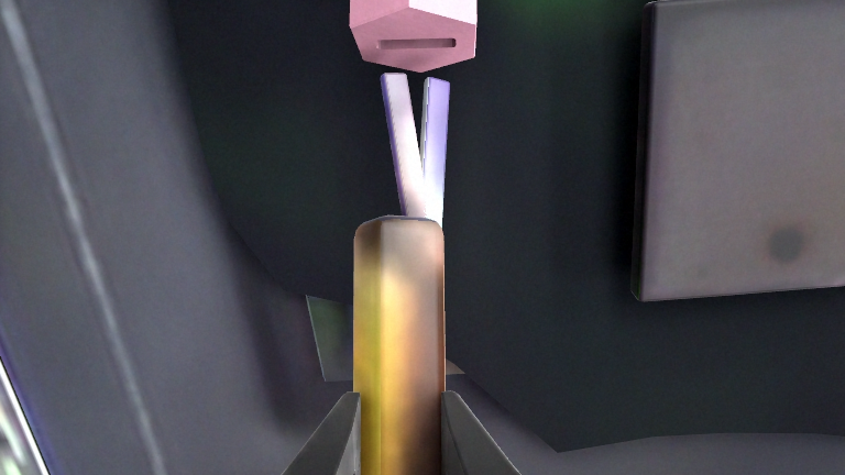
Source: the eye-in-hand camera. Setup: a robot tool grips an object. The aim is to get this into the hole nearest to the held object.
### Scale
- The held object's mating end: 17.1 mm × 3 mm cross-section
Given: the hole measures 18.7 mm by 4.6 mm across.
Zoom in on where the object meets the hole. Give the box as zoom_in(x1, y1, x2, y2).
zoom_in(270, 0, 630, 360)
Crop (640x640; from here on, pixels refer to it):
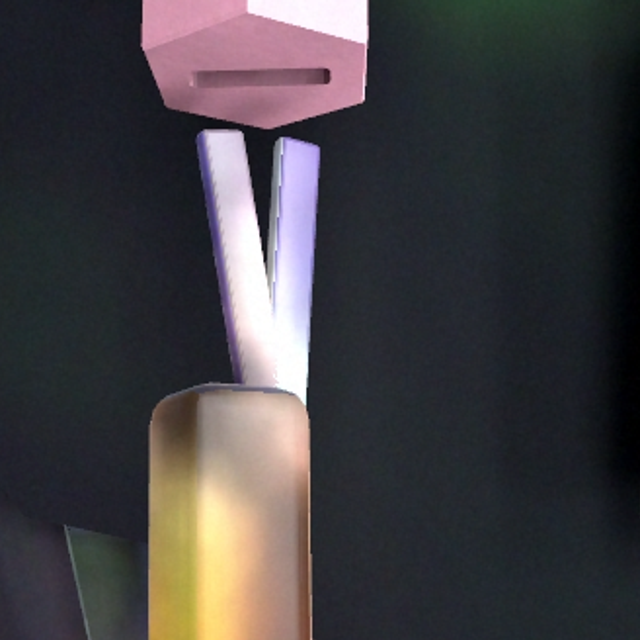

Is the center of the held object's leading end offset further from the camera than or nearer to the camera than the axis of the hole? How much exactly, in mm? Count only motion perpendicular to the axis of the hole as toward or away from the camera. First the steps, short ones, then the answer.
Leading end at [259, 134], hole at [259, 78]
Gap along the axis ≈ 7.5 mm
Pushed straight in, it lands at [260, 79]
Its miss has a component of 1.6 px further from the camera
Scale that way ≈ 3.65 px/mm
Offset = 1.6 / 3.65 = 0.4 mm
Answer: Further, 0.4 mm

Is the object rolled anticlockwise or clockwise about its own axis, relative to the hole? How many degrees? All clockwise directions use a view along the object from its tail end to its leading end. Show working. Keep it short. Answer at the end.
Across its leading end, its midline runs from [199, 122] to [316, 145]
Matched to the hole, that would run from [195, 136] to [324, 132]
So it's rolled about 30° clockwise
Answer: Clockwise, 30°

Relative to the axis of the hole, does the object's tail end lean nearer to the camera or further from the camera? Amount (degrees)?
Further, 1°

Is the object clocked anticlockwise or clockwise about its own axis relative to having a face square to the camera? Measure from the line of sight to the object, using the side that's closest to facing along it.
Clockwise

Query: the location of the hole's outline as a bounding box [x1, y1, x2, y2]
[185, 67, 330, 88]

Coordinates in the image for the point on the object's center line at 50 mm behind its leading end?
[259, 520]

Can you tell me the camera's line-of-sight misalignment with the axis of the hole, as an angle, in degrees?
63°

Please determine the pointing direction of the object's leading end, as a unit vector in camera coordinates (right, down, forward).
[0.00, -0.99, 0.11]

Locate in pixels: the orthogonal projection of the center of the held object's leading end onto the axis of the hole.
[258, 132]

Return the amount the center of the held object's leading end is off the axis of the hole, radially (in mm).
0.5 mm
